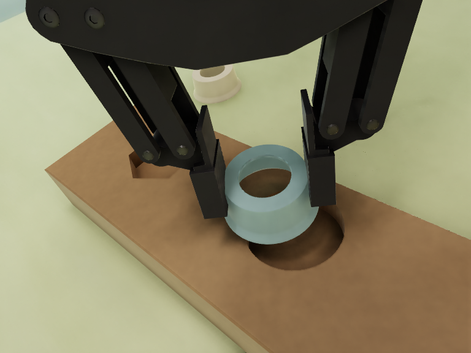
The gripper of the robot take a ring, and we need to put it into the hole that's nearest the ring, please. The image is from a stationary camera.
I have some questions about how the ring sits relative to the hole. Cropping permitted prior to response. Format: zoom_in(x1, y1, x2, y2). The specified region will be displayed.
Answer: zoom_in(160, 70, 390, 300)
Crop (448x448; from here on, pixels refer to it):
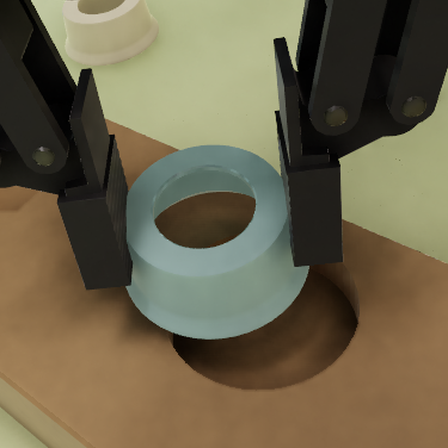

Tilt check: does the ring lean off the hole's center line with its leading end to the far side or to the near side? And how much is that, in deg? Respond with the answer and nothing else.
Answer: far side, 5 degrees

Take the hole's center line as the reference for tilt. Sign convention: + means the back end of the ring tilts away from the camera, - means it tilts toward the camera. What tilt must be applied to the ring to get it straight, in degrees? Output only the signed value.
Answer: +5

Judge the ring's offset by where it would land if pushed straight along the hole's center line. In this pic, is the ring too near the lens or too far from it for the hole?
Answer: Too far

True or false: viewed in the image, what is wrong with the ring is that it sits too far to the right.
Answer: False

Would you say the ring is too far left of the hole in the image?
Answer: Yes

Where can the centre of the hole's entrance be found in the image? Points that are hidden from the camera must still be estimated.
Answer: (259, 303)

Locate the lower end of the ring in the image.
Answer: (214, 256)

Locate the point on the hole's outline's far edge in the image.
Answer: (244, 232)

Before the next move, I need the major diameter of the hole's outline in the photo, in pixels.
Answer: 196 px

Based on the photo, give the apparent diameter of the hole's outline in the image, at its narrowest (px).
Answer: 158 px

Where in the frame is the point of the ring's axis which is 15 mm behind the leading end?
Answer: (204, 207)

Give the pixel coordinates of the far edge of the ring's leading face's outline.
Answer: (202, 186)

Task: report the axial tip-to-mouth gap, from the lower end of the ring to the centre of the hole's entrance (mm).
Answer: 6.9 mm

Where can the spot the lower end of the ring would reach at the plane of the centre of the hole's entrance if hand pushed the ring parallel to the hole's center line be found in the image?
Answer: (219, 278)

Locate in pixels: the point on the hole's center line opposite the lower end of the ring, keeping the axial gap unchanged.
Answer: (255, 281)

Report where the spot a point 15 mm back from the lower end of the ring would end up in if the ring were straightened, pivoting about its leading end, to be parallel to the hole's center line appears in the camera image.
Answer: (202, 202)
